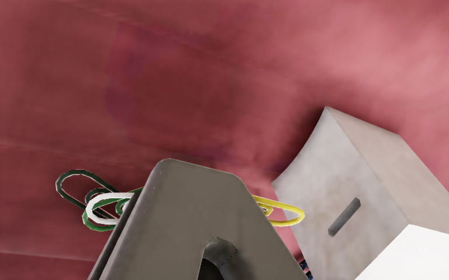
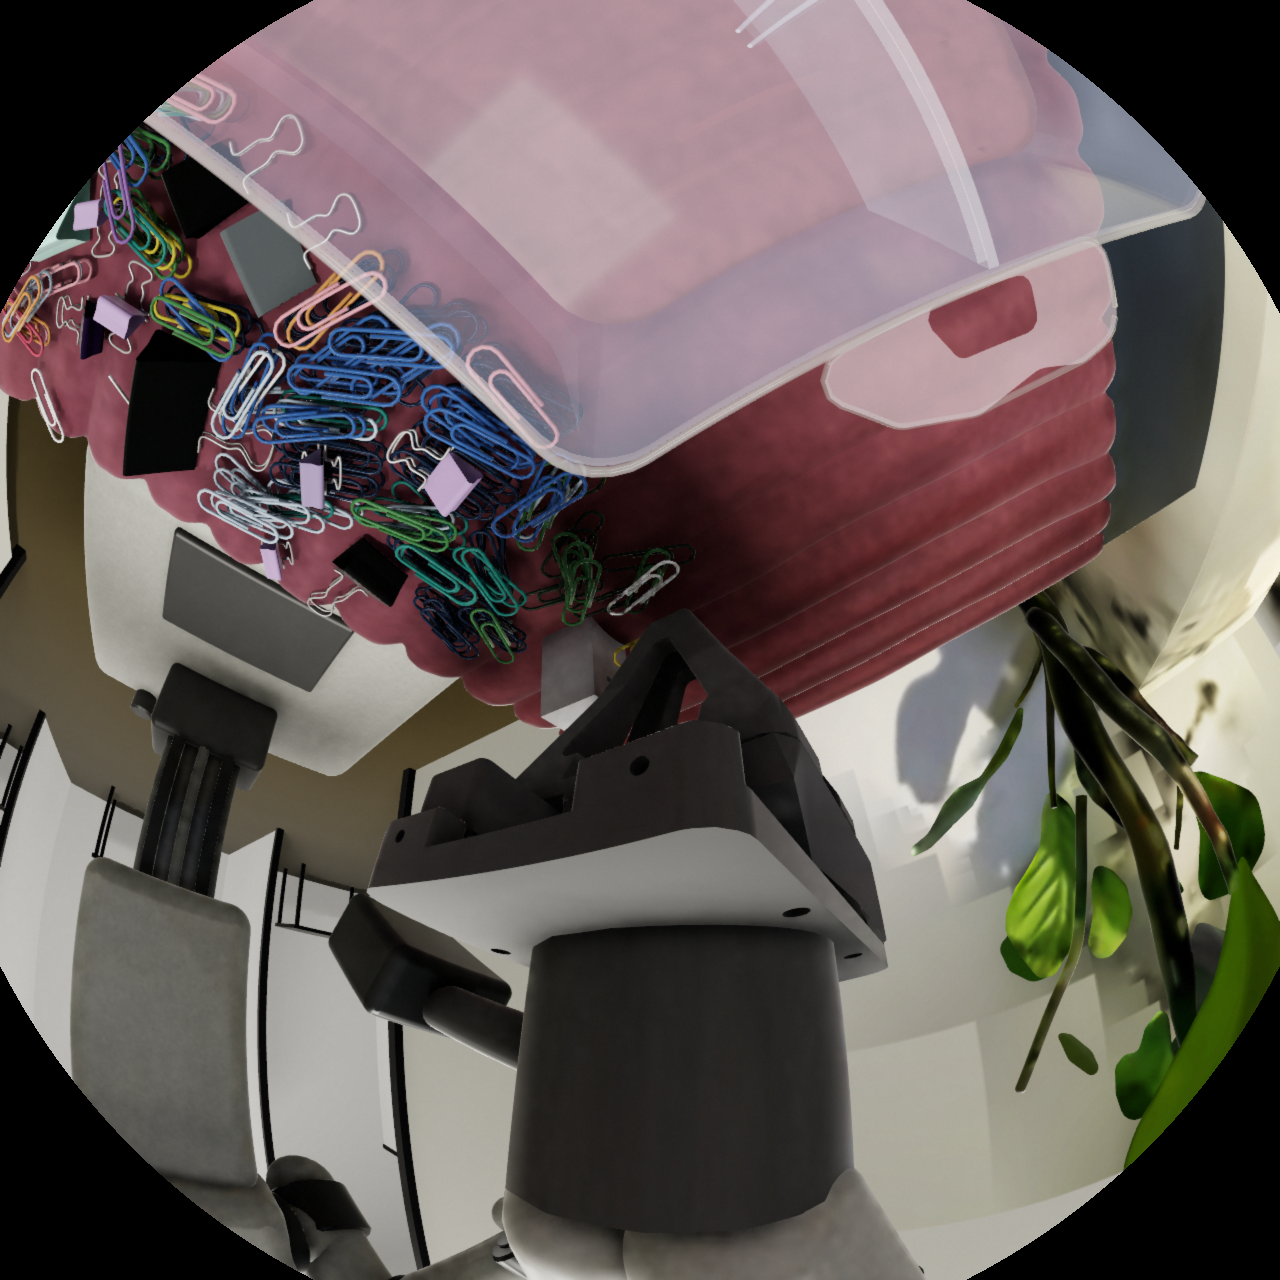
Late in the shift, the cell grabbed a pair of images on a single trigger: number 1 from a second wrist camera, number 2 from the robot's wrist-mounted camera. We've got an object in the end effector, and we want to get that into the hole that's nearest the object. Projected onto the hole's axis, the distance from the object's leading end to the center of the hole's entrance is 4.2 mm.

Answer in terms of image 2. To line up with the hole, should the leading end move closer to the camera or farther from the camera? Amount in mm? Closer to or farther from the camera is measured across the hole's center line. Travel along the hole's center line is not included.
2.3 mm farther

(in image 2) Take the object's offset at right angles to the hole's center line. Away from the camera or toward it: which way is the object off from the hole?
toward

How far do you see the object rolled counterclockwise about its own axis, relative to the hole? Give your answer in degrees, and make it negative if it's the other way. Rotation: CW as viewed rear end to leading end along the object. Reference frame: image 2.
-23
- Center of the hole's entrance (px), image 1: (343, 217)
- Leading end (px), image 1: (300, 220)
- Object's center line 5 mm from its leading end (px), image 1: (278, 215)
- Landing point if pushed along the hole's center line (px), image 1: (317, 224)
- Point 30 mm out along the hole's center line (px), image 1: (197, 181)

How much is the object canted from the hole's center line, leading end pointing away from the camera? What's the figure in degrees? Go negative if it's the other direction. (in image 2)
-1

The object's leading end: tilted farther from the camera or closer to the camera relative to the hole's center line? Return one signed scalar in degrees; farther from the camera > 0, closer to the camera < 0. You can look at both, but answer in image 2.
-1

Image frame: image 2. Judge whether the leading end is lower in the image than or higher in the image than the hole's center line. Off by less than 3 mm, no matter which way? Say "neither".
Higher

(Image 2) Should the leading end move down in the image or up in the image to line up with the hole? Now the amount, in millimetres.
6.6 mm down
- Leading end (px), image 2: (614, 662)
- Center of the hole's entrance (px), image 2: (614, 684)
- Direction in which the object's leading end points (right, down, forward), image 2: [-0.84, 0.41, 0.35]
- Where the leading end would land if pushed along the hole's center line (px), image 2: (604, 667)
